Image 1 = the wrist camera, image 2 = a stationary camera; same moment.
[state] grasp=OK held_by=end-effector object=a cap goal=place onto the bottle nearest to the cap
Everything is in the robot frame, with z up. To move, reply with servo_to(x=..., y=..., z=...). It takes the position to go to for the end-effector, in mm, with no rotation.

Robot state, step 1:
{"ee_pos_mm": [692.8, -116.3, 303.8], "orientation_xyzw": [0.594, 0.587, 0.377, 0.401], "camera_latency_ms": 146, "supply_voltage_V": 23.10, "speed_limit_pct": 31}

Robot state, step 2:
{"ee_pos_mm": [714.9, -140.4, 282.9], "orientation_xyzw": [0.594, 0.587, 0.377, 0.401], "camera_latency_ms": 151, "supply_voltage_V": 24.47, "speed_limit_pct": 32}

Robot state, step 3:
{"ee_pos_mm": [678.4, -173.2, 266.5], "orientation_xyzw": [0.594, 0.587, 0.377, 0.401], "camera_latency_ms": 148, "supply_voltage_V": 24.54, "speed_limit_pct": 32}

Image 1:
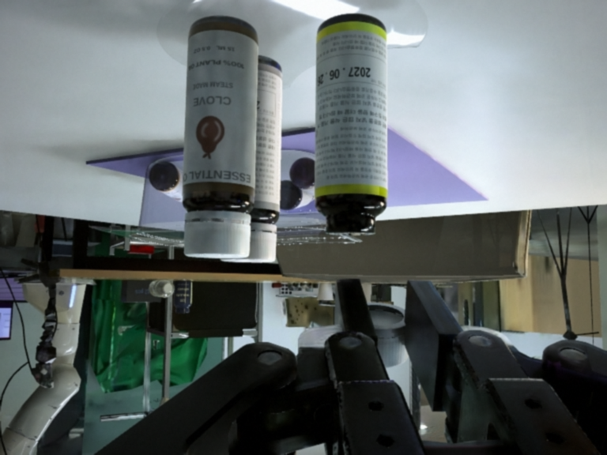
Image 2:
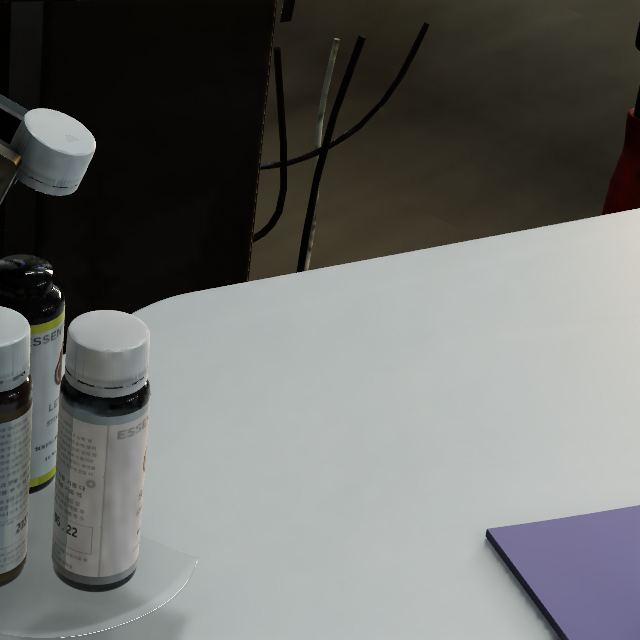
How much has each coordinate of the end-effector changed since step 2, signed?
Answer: [-36.5, -32.8, -16.4]
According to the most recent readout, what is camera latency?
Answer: 148 ms
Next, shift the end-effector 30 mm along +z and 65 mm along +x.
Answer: servo_to(x=743.4, y=-173.2, z=296.5)
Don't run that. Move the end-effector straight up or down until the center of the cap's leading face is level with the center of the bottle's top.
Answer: servo_to(x=678.4, y=-173.2, z=240.4)
